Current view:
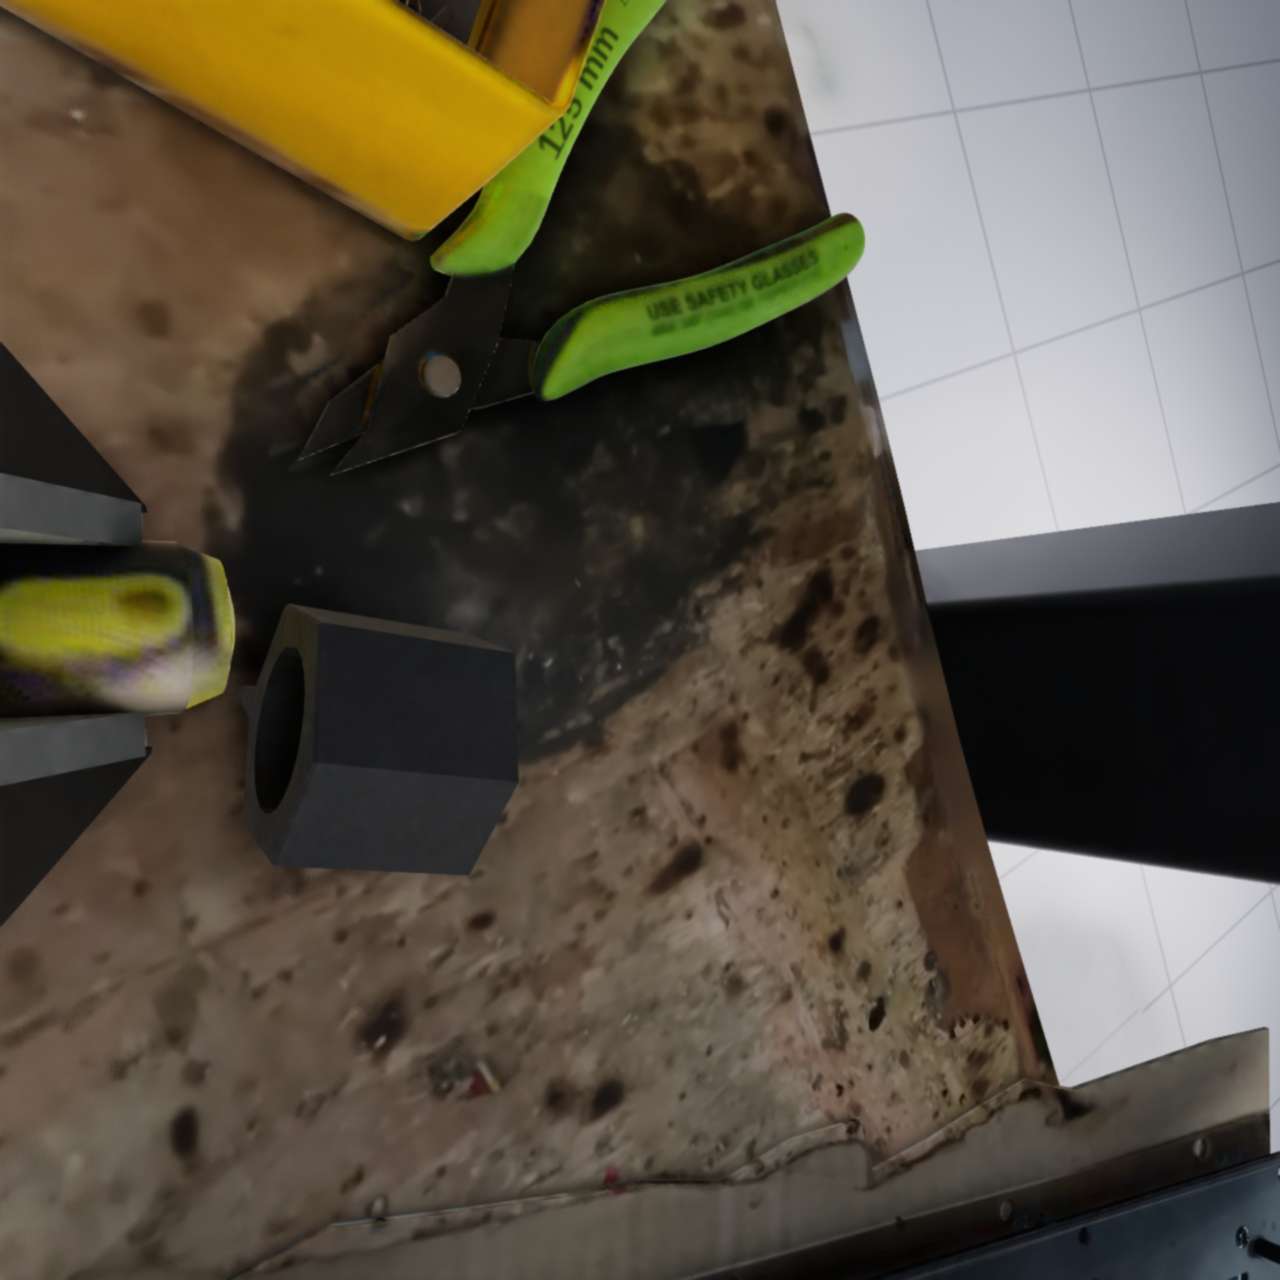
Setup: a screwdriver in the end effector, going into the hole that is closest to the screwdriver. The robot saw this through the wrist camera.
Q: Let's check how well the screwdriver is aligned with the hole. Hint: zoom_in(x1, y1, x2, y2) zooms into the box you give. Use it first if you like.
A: zoom_in(0, 350, 560, 910)
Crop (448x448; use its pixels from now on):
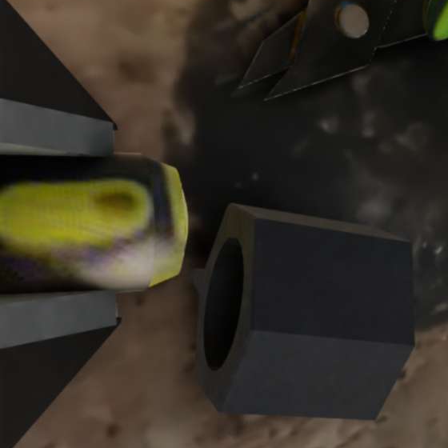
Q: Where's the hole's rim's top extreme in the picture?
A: (233, 235)
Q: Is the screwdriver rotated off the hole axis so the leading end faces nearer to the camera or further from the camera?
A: Nearer
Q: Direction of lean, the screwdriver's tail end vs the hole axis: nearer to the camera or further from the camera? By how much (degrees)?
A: Further, 2.2°
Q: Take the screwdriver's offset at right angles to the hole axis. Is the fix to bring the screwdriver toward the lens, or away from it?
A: Away from the lens, 4 mm.
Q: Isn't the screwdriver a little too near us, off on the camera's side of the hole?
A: Yes
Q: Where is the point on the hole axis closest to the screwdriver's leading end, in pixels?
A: (167, 296)
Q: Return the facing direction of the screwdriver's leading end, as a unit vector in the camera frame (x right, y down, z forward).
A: [0.87, -0.03, 0.49]
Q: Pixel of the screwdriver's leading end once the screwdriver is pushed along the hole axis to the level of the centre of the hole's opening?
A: (239, 229)
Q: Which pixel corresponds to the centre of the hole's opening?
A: (222, 302)
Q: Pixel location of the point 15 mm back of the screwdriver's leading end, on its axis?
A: (90, 223)
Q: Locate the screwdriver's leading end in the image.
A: (183, 221)
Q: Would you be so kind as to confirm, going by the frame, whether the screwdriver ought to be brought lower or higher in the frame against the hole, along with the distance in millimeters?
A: Lower, 14 mm
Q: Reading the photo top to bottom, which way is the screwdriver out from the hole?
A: Toward the top
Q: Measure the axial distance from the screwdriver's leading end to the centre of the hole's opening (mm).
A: 10 mm
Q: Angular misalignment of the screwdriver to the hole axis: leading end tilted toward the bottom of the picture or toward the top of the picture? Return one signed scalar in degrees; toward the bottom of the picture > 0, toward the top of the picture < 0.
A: -10.2
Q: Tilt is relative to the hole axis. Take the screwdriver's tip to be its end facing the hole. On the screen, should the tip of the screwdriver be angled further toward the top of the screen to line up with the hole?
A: No
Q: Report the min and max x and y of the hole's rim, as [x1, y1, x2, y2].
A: [203, 235, 243, 370]
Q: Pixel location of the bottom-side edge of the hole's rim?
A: (212, 370)
